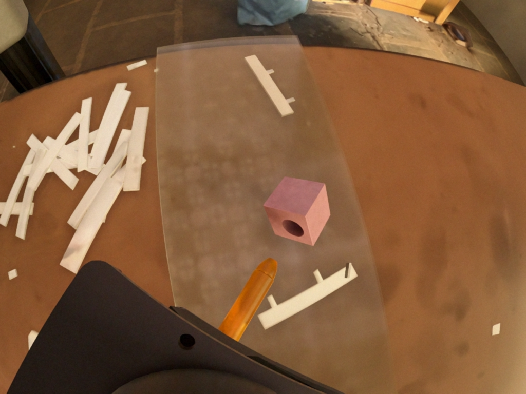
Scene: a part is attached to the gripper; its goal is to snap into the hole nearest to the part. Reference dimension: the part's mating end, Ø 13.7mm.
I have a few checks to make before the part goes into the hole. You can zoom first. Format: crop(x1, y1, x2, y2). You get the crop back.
crop(190, 190, 330, 330)
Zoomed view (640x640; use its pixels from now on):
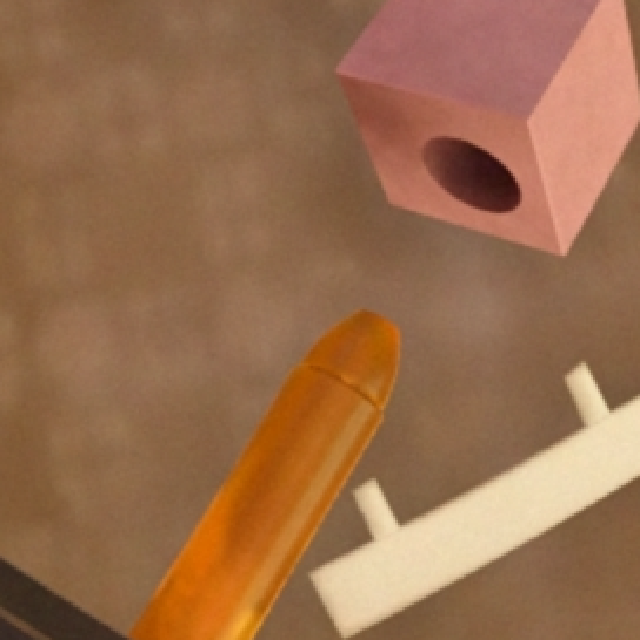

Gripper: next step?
Swing the part's back end 3° left and 5° towards the camera, pivoting on its leading end. Then guide it straight in.

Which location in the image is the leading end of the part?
(379, 321)

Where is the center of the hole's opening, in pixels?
(470, 175)

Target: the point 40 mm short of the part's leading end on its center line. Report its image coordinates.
(228, 575)

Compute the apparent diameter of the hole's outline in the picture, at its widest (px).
112 px

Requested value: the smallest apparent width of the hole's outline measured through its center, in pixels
55 px

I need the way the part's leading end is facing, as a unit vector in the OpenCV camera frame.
[0.49, -0.75, 0.45]

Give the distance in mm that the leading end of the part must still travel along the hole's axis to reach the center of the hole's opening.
27.1 mm

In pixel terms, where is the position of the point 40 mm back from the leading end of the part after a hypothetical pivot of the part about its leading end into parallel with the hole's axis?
(214, 564)

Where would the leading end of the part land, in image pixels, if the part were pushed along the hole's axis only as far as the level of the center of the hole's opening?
(473, 176)
